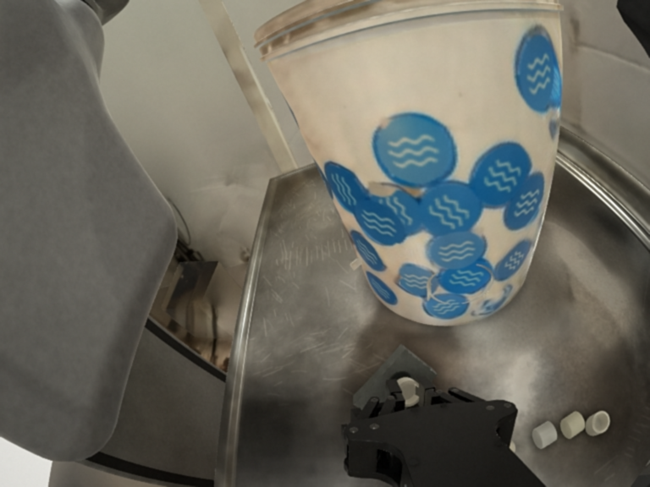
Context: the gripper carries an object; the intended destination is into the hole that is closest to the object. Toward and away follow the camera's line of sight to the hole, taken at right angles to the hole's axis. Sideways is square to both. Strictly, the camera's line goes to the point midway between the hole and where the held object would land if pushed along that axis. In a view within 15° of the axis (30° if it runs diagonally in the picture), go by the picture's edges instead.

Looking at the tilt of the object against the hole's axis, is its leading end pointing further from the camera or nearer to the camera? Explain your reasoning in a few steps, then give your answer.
If it were straight, the object would be seen about 26° from end-on
It's seen about 18° from end-on
Its rear end leans 26 - 18 = 8° nearer to the camera, so its leading end points further from the camera
Answer: further
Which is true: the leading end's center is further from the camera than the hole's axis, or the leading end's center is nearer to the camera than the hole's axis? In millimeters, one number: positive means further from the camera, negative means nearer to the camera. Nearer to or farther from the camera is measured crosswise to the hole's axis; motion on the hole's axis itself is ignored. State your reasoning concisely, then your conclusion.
Leading end at (404, 389), hole at (401, 382)
Gap along the axis ≈ 14.5 mm
Pushed straight in, it lands at (401, 382)
Its miss has a component of 0.2 px nearer to the camera
Scale that way ≈ 1.14 px/mm
Offset = 0.2 / 1.14 = 0.2 mm
Answer: -0.2
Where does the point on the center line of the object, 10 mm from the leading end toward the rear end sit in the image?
(407, 392)
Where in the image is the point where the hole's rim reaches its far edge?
(405, 392)
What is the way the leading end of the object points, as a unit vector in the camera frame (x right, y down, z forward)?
[0.05, 0.30, 0.95]
